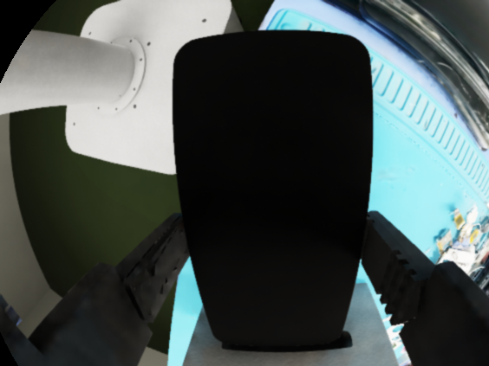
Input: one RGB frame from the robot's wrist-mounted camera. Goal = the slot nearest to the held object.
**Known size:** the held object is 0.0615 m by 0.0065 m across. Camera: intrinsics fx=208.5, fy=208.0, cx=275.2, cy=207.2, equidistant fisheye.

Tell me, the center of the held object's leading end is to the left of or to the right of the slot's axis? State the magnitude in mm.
5.0 mm left
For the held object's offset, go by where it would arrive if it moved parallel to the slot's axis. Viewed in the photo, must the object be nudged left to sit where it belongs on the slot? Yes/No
No
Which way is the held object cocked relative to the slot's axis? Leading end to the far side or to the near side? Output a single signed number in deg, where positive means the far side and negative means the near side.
-6
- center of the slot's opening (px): [287, 343]
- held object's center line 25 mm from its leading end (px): [276, 309]
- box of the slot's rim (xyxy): [222, 330, 351, 352]
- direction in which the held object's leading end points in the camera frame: [0.02, 0.95, 0.31]
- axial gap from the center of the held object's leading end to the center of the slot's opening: 1.6 mm
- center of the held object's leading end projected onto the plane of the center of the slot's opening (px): [277, 343]
